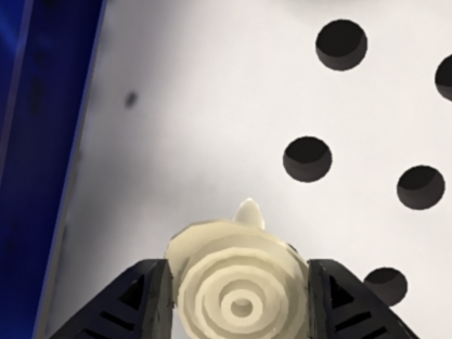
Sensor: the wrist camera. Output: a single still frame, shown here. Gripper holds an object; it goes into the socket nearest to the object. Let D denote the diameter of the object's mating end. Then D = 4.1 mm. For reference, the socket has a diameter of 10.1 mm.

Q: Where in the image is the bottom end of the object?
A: (249,197)

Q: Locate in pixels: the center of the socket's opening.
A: (307,159)

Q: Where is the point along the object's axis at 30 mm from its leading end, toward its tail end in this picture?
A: (244,277)

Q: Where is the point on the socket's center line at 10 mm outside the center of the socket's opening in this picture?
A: (309,177)

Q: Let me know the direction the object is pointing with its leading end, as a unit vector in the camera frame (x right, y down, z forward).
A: [-0.01, -0.40, 0.92]

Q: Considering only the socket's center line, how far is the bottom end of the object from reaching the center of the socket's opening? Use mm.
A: 32.0 mm

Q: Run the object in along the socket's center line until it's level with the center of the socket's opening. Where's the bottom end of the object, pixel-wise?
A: (253,135)

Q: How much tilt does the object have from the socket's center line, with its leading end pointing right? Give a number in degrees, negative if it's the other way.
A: 0

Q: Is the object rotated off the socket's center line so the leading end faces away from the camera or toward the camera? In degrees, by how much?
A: away, 1 degree

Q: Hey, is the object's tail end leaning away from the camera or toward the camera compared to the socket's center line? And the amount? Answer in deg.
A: toward, 1 degree

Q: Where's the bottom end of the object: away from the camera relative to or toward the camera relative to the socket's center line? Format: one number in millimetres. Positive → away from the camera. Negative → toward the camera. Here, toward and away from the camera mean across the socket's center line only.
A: -5.5

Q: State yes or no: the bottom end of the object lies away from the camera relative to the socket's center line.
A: no

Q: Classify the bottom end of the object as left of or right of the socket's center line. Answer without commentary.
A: left
